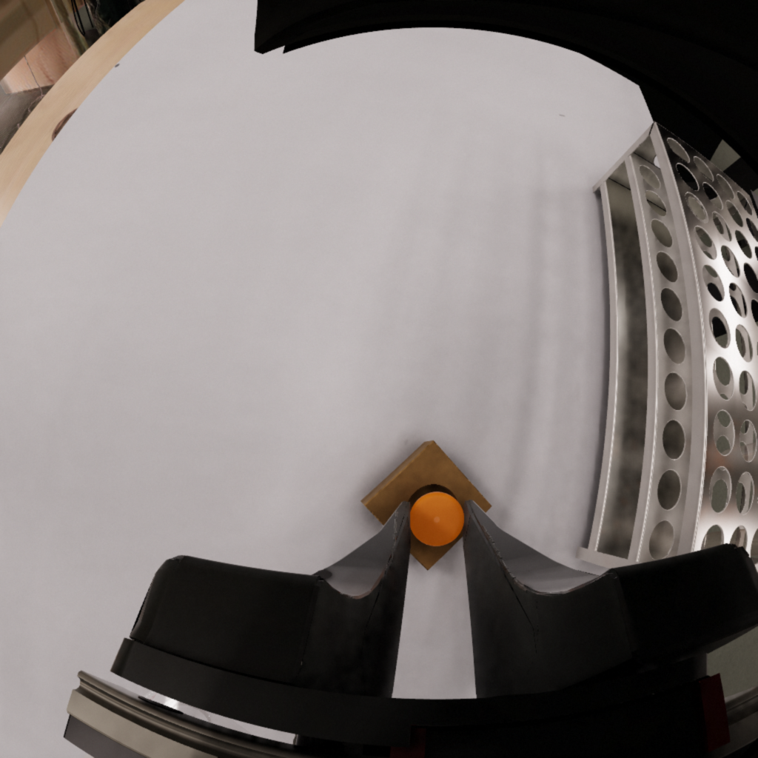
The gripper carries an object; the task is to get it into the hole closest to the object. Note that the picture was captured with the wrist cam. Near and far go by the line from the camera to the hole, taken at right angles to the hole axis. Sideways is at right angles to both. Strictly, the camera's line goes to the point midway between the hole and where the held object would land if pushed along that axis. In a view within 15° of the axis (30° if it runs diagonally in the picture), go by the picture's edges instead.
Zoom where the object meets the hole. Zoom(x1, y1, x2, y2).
zoom(370, 460, 490, 580)
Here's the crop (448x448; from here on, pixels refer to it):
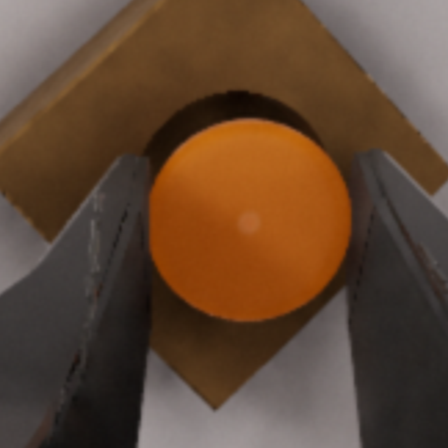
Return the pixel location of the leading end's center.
(247, 214)
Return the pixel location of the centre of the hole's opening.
(234, 193)
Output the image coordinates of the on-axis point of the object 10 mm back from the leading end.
(249, 222)
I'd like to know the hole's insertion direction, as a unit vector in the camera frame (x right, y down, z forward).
[-0.15, 0.20, 0.97]
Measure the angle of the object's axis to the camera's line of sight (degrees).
5
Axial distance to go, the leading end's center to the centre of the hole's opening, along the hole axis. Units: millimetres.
4.5 mm
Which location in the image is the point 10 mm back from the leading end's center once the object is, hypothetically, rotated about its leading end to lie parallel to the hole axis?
(276, 228)
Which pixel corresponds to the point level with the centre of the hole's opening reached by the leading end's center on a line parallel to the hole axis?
(235, 209)
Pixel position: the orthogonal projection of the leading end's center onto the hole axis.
(246, 198)
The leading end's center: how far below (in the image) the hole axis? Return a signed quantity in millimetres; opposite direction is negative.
1.6
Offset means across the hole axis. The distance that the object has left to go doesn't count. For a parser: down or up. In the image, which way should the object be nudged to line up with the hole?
up
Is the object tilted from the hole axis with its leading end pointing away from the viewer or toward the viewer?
away
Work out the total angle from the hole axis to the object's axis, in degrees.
17
